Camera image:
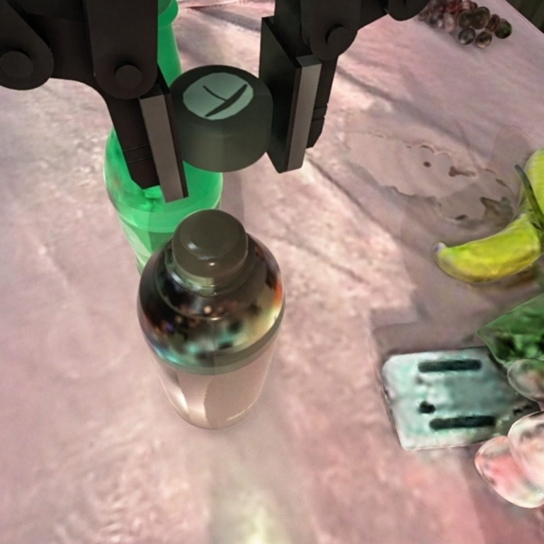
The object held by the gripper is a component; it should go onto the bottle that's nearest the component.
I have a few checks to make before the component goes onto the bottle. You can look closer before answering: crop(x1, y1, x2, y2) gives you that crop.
crop(70, 50, 340, 320)
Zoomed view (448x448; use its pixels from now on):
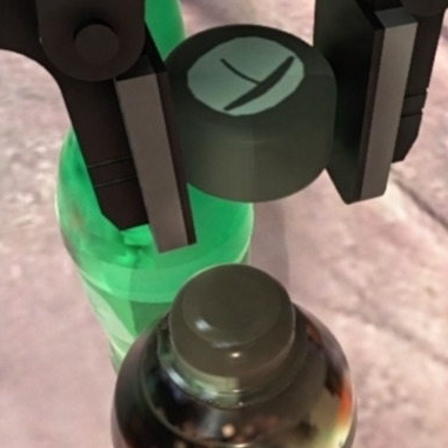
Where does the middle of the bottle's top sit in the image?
[231, 301]
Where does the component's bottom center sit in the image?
[249, 147]
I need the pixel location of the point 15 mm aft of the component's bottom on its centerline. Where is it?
[245, 76]
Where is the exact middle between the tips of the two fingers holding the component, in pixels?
[255, 164]
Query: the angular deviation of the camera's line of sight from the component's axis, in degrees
47°
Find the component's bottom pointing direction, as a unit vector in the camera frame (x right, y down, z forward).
[-0.07, 0.50, 0.86]
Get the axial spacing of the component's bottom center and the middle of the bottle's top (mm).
27.6 mm
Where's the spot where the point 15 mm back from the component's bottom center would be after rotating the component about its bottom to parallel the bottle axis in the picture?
[245, 75]
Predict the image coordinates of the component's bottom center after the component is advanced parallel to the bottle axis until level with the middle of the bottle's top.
[253, 247]
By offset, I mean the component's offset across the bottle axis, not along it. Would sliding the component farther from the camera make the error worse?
Yes
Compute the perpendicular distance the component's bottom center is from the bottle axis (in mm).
14.6 mm
